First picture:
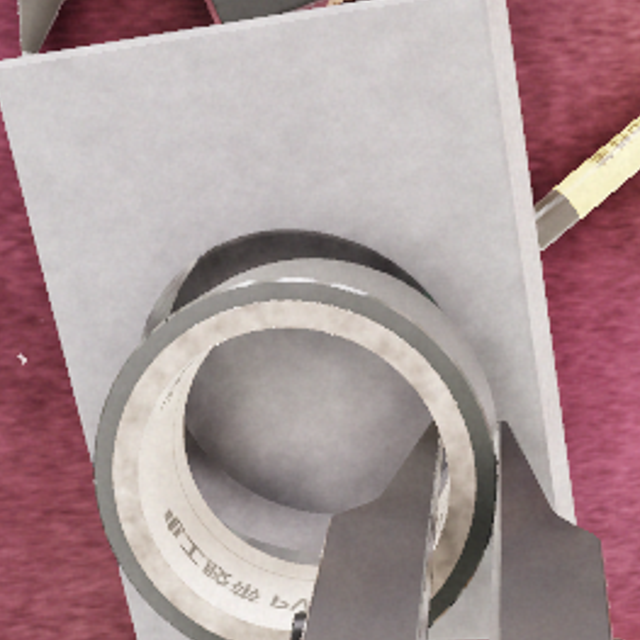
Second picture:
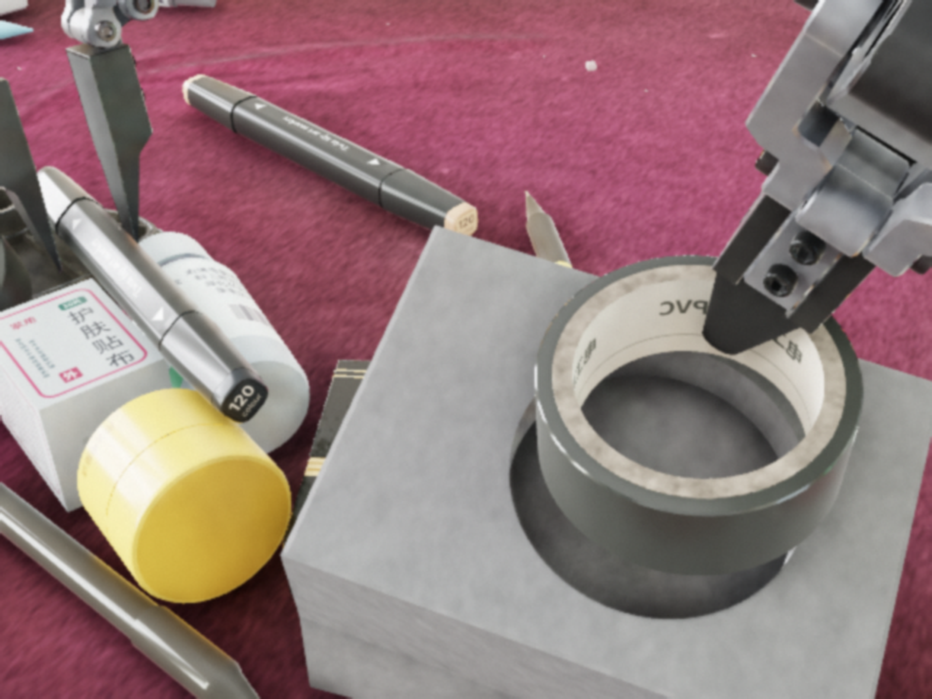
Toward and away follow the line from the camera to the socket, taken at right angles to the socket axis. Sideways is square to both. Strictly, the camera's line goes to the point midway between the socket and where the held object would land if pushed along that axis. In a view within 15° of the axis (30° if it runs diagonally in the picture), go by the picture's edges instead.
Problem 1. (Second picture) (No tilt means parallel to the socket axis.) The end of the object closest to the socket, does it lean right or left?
It leans right.

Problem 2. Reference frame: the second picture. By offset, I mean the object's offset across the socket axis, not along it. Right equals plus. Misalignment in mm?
3.4 mm

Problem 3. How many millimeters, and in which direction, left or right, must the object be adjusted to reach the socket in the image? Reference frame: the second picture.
3.4 mm, left

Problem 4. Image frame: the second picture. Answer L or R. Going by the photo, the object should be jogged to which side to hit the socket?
L

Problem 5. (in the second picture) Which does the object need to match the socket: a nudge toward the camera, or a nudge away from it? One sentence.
It needs a nudge toward the camera.

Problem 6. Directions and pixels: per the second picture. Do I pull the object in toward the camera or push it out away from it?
Pull it in toward the camera, 4.5 mm.

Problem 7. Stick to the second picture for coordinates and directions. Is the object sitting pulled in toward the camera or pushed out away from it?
Pushed out away from the camera, 4.5 mm.

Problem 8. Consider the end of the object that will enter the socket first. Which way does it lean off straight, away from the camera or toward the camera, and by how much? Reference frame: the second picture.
Toward the camera, 6°

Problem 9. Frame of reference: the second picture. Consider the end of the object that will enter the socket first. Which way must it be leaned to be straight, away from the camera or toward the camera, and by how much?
Away from the camera, 6°
